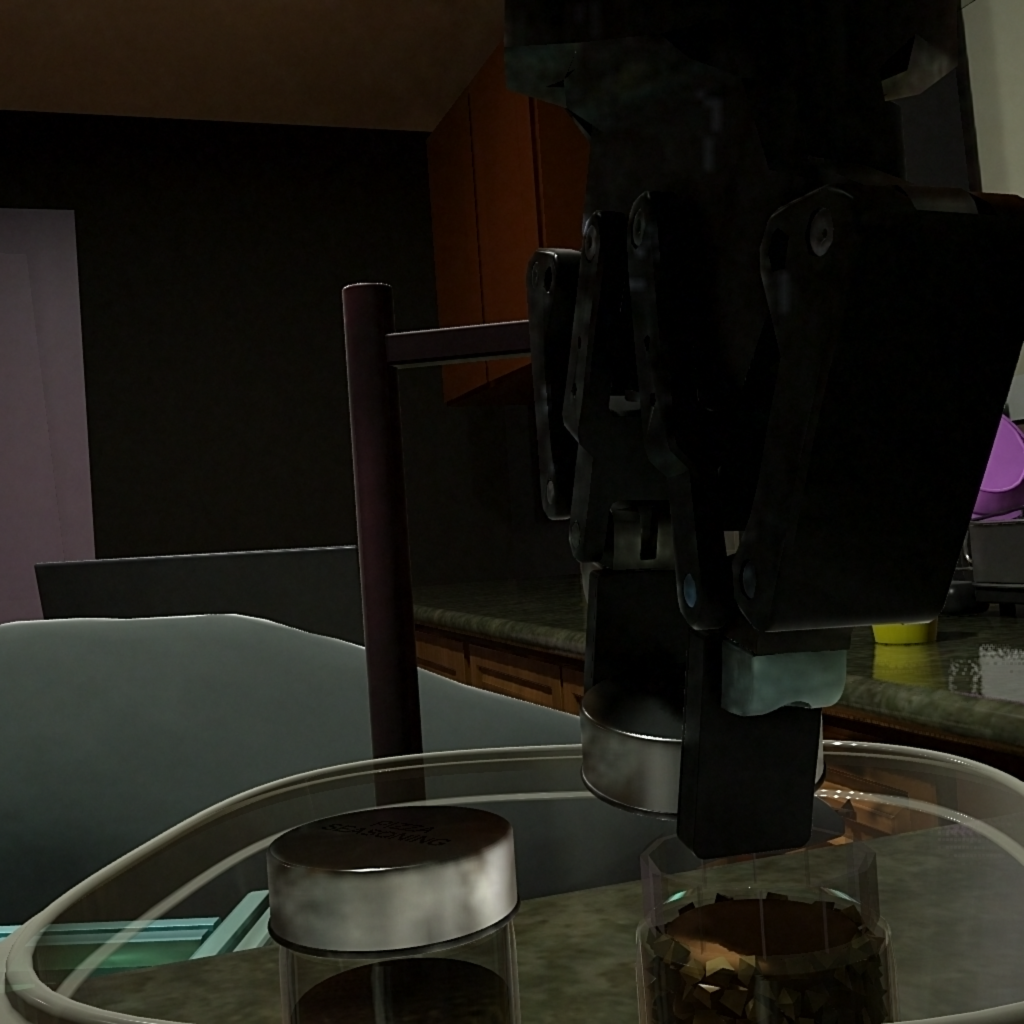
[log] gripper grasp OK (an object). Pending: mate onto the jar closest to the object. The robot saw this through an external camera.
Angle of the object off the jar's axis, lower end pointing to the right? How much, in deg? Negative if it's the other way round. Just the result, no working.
-1
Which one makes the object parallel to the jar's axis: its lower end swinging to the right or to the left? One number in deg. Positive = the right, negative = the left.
1
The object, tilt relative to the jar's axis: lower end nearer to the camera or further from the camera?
Further
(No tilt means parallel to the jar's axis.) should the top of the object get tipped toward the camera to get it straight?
no
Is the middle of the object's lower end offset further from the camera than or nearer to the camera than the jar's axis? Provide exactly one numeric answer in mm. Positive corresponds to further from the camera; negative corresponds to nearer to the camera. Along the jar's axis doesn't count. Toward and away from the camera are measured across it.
23
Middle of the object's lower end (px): (701, 771)
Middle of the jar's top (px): (755, 852)
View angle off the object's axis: 67°
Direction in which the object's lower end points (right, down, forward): [0.08, 0.98, 0.18]
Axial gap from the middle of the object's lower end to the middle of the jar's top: 9 mm
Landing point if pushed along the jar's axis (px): (704, 818)
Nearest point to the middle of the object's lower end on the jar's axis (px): (751, 799)
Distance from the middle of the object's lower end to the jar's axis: 24 mm
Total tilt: 11°
